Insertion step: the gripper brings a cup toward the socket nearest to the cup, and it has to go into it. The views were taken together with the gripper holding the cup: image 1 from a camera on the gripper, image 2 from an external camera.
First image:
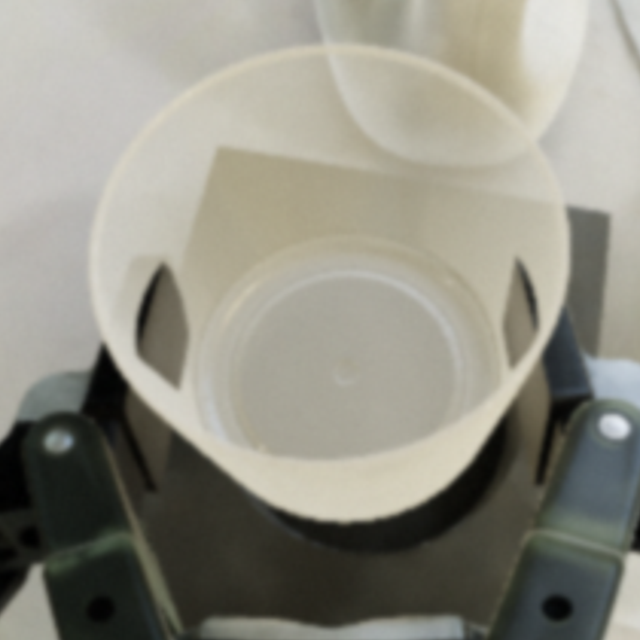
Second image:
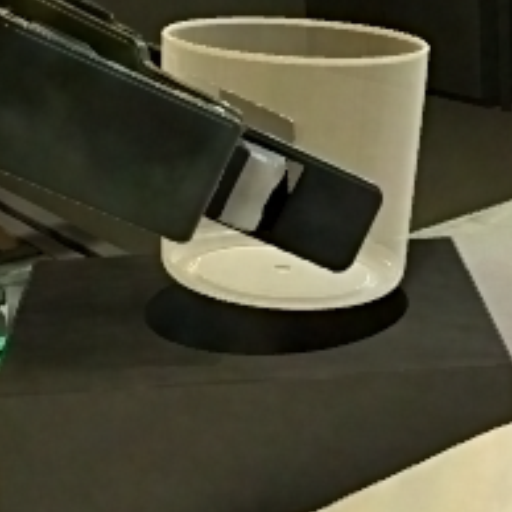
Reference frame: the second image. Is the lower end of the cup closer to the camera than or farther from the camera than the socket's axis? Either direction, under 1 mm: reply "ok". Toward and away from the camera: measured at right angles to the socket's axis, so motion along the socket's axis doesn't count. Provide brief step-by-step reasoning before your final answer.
Bottom at [281, 275], socket at [275, 304]
Gap along the axis ≈ 5.7 mm
Pushed straight in, it lands at [282, 297]
Its miss has a component of 6.8 px farther from the camera
Scale that way ≈ 1.4 px/mm
Offset = 6.8 / 1.4 = 4.9 mm
Answer: farther
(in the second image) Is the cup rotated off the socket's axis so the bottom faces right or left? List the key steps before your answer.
Bottom at [281, 275]
50 mm back along its center line: [293, 76]
If it were straight, that would be at [271, 77]
The difference has a component of 22.1 px right
At about 4.11 px/mm, that's 22.1 / 4.11 = 5.4 mm
Its upper end leans asin(5.4 / 50) = 6° that way, so its bottom points left
Answer: left
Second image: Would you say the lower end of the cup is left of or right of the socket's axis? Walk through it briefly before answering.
Bottom at [281, 275], socket at [275, 304]
Gap along the axis ≈ 5.7 mm
Pushed straight in, it lands at [282, 297]
Its miss has a component of 8.1 px right
Scale that way ≈ 4.04 px/mm
Offset = 8.1 / 4.04 = 2.0 mm
Answer: right
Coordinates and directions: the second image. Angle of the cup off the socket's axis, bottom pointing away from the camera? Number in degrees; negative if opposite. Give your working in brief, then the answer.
If it were straight, the cup would be seen about 71° from end-on
It's seen about 73° from end-on
Its upper end leans 73 - 71 = 2° farther from the camera, so its bottom points closer to the camera
Answer: -2
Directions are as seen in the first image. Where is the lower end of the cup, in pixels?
[346, 375]
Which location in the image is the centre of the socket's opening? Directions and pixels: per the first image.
[369, 395]
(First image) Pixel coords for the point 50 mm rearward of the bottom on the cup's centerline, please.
[329, 259]
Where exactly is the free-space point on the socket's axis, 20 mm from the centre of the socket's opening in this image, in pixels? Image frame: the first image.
[367, 373]
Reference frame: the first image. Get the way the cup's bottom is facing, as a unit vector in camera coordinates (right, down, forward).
[0.03, 0.51, 0.86]
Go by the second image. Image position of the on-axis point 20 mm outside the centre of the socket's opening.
[270, 225]
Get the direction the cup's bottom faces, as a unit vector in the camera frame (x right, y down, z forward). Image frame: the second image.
[-0.05, 0.99, 0.13]
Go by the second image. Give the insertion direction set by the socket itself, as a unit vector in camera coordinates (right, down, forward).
[0.06, 0.98, 0.16]
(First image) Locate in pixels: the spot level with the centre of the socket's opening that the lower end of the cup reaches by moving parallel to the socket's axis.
[348, 381]
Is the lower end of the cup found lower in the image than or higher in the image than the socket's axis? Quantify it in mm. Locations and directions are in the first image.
higher, 3.0 mm
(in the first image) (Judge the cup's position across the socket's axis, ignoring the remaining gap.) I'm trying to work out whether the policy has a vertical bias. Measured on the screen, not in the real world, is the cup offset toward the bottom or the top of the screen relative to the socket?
Top
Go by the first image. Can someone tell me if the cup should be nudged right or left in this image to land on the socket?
It should be nudged right.
